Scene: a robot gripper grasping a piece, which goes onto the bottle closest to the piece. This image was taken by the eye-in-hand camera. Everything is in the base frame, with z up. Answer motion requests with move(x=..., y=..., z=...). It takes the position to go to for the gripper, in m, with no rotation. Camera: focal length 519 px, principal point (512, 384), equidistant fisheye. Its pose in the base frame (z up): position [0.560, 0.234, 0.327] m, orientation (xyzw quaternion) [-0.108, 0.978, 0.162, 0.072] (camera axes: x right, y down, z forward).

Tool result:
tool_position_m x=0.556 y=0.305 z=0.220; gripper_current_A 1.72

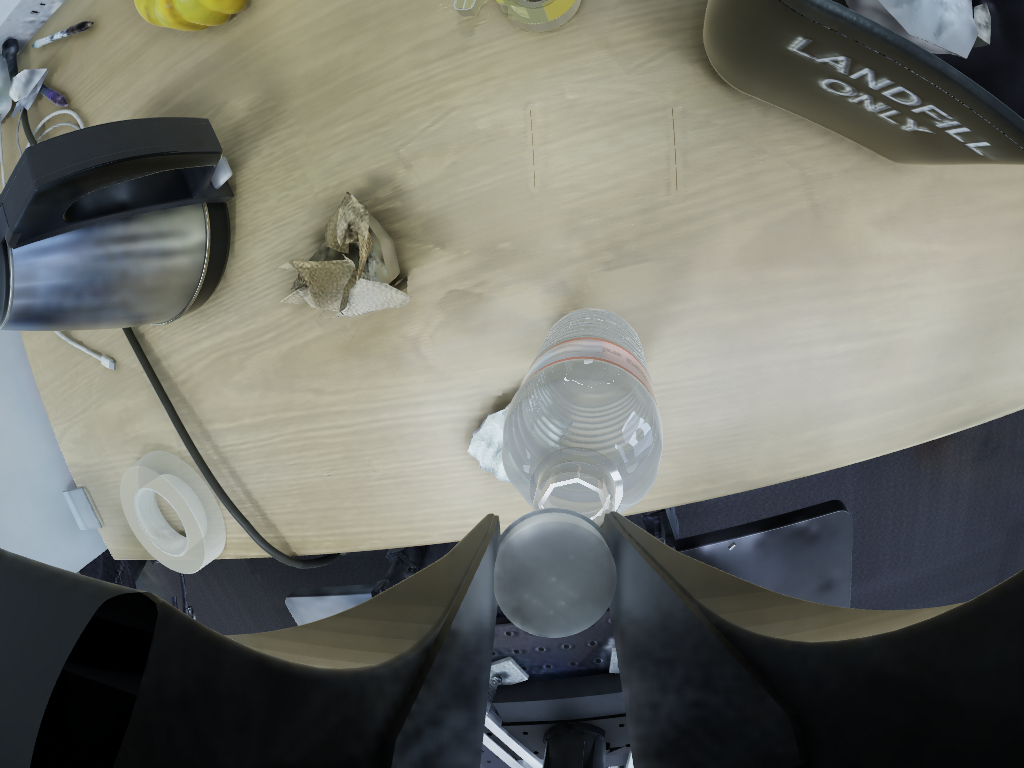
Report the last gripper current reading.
1.72 A
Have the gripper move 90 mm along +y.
move(x=0.556, y=0.395, z=0.220)
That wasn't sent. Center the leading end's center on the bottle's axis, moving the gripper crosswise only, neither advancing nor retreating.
move(x=0.552, y=0.312, z=0.220)
